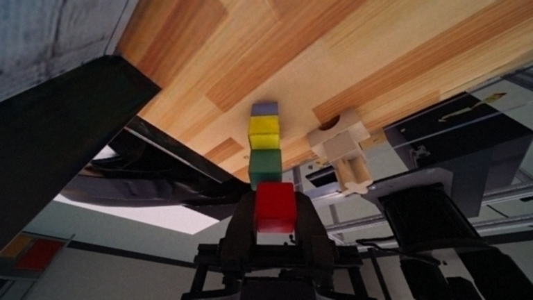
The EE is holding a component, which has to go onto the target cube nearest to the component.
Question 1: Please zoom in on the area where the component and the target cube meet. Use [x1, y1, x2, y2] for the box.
[220, 150, 320, 250]
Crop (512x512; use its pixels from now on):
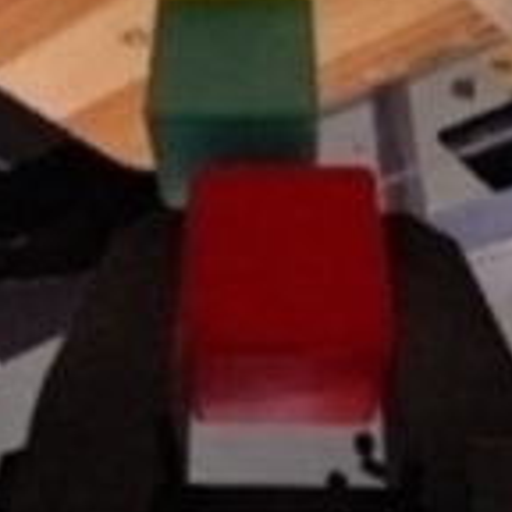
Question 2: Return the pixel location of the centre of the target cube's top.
(235, 167)
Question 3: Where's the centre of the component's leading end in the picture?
(282, 213)
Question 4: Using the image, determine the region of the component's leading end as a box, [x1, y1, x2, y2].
[189, 162, 374, 256]
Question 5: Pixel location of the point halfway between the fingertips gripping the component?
(282, 253)
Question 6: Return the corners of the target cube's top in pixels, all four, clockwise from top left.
(142, 119), (318, 116), (316, 208), (163, 210)
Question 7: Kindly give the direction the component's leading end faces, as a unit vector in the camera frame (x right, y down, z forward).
[0.02, -0.71, 0.70]
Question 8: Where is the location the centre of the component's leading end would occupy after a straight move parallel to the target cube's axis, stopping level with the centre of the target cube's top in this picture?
(281, 168)
